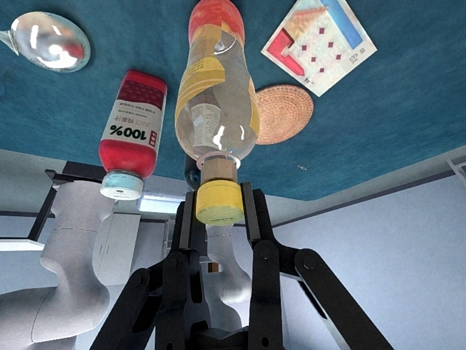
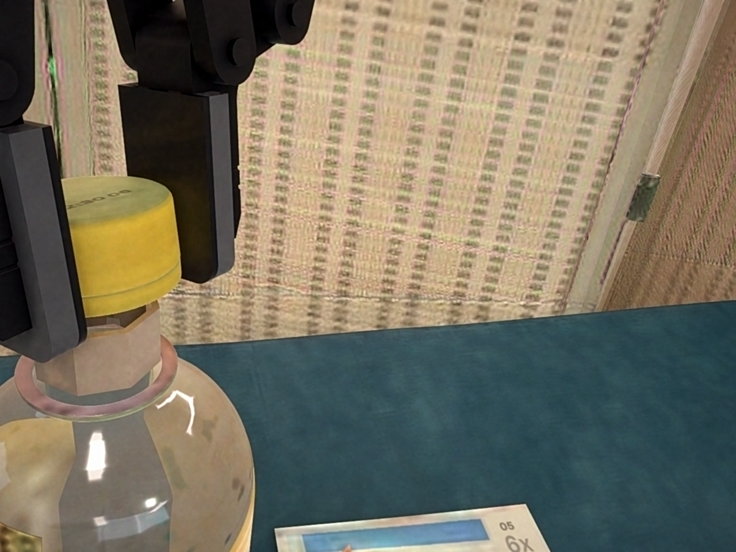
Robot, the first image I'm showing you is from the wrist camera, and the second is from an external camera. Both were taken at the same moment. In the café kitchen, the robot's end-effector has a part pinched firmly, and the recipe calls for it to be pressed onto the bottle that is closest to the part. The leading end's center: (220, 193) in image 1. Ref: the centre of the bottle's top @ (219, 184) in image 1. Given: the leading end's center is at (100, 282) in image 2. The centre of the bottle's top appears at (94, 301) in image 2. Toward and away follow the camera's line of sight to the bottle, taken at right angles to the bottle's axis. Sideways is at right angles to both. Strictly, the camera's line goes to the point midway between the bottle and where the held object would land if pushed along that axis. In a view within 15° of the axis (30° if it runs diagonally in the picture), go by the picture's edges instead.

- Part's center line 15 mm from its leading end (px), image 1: (220, 213)
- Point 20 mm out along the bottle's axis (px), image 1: (219, 214)
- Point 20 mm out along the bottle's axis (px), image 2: (87, 209)
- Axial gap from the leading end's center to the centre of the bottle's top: 5.2 mm
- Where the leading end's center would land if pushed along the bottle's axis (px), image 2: (101, 305)
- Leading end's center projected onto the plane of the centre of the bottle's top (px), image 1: (220, 185)
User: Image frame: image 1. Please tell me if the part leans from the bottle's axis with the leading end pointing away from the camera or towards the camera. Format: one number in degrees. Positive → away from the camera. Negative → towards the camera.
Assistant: 10
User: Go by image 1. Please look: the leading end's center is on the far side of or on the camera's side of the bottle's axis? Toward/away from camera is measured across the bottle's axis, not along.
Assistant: Far side
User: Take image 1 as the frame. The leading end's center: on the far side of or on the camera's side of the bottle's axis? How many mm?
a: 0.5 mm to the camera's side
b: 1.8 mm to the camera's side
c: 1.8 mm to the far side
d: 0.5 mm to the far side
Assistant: c
